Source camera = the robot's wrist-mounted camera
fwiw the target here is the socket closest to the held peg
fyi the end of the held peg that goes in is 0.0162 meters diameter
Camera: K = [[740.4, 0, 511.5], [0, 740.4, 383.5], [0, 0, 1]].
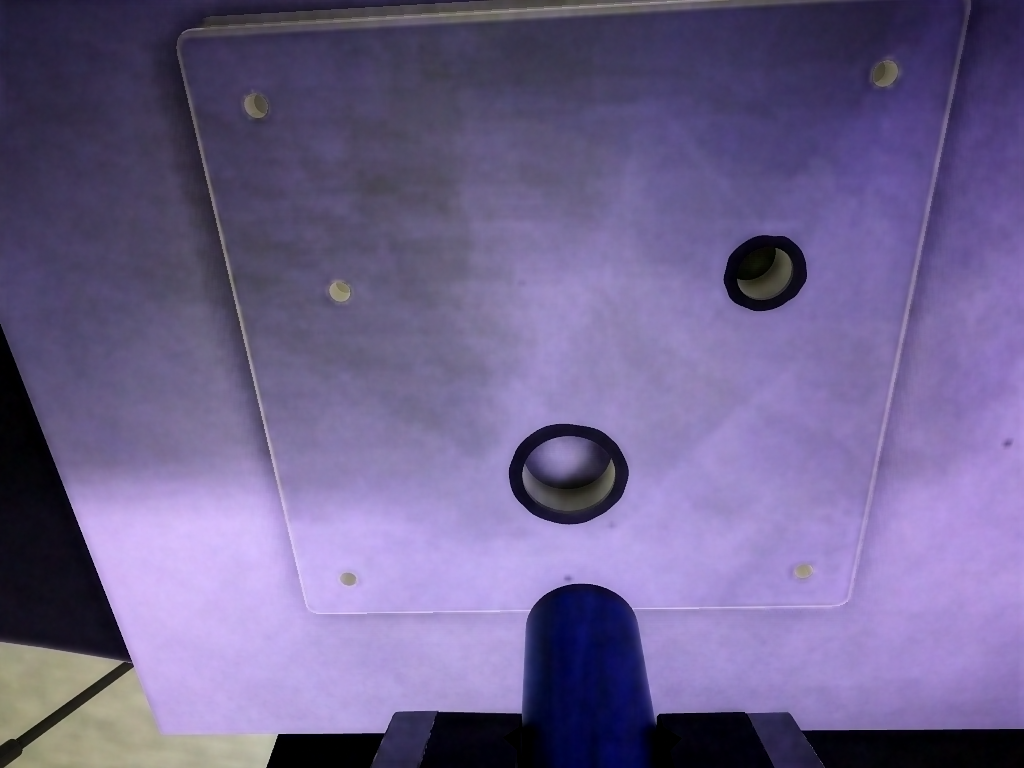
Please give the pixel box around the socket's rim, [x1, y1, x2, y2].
[522, 436, 615, 513]

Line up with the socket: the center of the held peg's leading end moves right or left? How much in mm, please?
left, 0.4 mm

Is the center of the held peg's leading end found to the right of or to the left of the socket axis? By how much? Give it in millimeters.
right, 0.4 mm

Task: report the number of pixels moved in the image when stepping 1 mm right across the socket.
5.4

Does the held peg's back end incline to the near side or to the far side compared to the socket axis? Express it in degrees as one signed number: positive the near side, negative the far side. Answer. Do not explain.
+7

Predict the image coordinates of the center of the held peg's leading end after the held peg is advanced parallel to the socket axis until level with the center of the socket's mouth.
x=572, y=489

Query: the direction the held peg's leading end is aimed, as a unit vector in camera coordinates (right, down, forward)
[0.05, -0.33, 0.94]

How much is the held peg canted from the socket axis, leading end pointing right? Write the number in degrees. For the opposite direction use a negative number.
+1

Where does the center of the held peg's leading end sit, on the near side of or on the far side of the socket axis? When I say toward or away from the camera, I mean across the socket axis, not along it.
far side

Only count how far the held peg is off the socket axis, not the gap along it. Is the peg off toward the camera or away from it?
away

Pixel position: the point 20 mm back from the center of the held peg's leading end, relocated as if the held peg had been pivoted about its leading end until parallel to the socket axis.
x=590, y=753

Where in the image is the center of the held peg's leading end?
x=581, y=629

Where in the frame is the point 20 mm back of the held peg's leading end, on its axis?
x=587, y=738

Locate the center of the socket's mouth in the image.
x=568, y=476

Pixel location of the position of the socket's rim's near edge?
x=566, y=435
